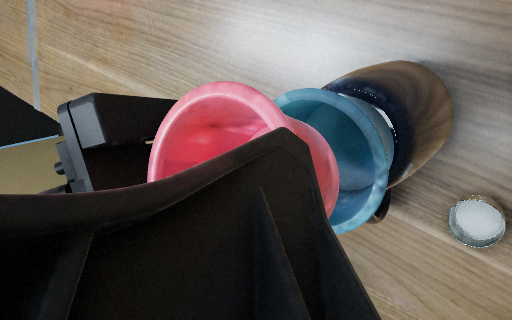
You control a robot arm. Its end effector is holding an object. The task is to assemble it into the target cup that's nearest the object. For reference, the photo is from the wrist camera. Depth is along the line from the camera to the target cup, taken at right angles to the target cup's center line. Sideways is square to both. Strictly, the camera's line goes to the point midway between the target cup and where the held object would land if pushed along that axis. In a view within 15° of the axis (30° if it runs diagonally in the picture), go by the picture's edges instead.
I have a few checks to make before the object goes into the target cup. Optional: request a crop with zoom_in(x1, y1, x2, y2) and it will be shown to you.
zoom_in(160, 0, 430, 270)
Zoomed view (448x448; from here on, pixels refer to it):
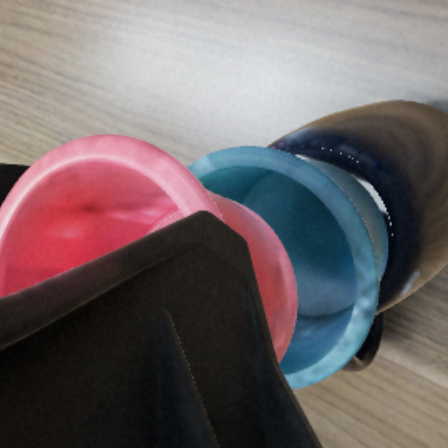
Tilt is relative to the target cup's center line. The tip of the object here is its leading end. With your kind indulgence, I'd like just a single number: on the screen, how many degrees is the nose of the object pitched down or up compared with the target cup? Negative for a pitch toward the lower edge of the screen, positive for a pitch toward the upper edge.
-13°
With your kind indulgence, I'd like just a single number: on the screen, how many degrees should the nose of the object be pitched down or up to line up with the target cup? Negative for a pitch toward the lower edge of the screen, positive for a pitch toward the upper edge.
+13°
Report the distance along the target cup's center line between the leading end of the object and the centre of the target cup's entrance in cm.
2.94 cm
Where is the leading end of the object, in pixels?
(205, 298)
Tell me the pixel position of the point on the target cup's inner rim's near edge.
(338, 223)
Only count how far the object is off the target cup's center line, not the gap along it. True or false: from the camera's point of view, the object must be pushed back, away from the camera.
True
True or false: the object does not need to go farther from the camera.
False
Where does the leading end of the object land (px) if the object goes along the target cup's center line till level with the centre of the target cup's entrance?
(255, 270)
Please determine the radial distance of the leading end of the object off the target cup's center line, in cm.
0.28
